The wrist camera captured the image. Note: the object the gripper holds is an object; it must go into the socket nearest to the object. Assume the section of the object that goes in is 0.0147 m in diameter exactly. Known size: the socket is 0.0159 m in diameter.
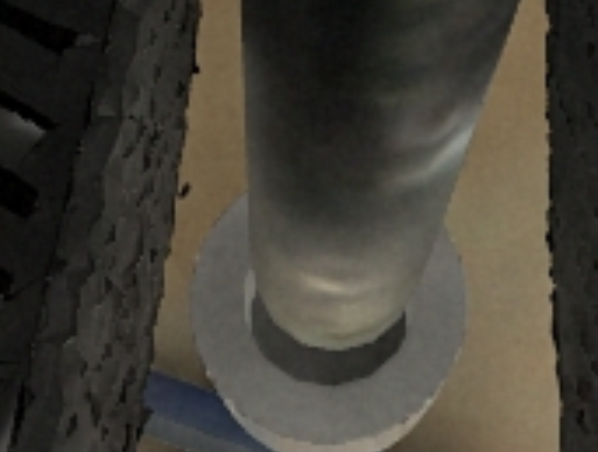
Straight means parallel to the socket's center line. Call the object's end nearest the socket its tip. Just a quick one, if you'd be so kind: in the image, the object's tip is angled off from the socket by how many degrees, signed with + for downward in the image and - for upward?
+5°
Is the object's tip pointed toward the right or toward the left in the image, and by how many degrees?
Toward the left, 2°
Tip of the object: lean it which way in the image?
Right
